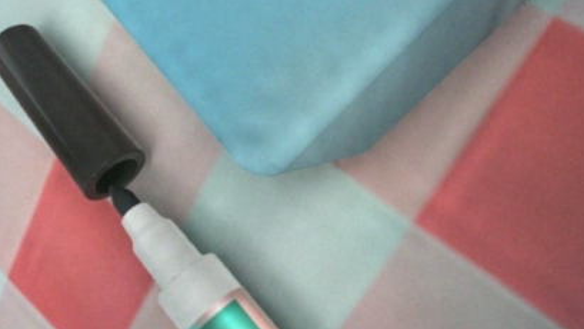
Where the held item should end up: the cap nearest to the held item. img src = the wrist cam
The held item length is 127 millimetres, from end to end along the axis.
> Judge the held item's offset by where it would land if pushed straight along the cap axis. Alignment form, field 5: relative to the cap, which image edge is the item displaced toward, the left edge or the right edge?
Left edge
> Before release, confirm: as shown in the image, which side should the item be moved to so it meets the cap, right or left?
Right
